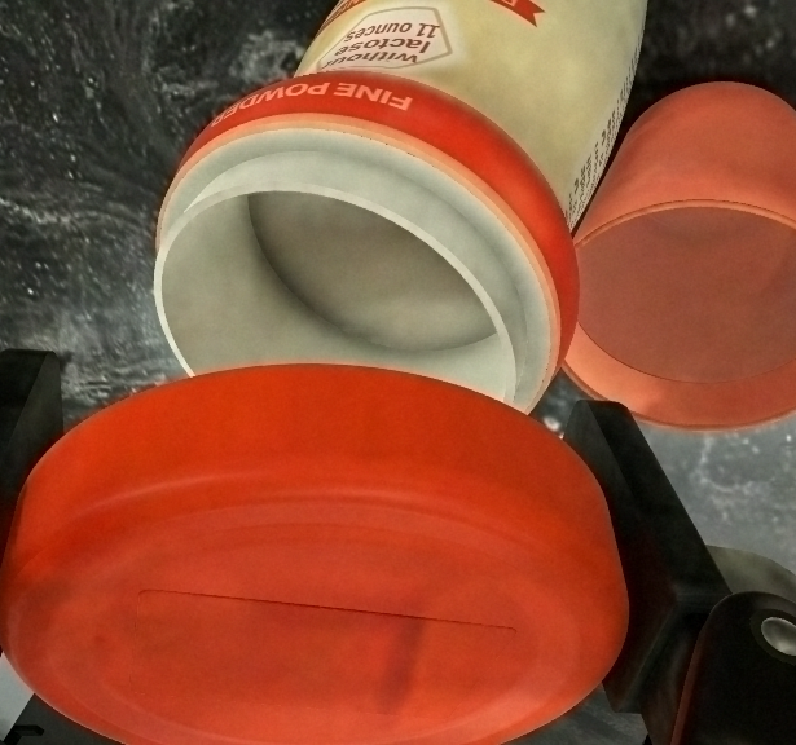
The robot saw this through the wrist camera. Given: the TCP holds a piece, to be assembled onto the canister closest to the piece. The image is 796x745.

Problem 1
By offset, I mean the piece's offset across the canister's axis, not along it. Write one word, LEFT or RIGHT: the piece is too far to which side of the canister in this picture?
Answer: RIGHT
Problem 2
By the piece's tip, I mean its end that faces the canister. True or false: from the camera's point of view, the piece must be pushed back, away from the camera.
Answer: True
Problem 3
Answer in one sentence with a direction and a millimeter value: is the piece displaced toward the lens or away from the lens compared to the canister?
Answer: It is displaced 6.9 mm toward the lens.
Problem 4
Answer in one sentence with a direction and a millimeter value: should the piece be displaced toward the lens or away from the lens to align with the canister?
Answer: It should be displaced 6.9 mm away from the lens.
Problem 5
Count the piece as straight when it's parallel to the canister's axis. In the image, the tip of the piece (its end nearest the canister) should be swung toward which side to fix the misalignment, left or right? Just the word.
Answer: right
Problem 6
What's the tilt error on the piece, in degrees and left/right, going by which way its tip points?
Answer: 20° left
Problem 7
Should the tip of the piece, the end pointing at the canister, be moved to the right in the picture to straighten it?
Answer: Yes
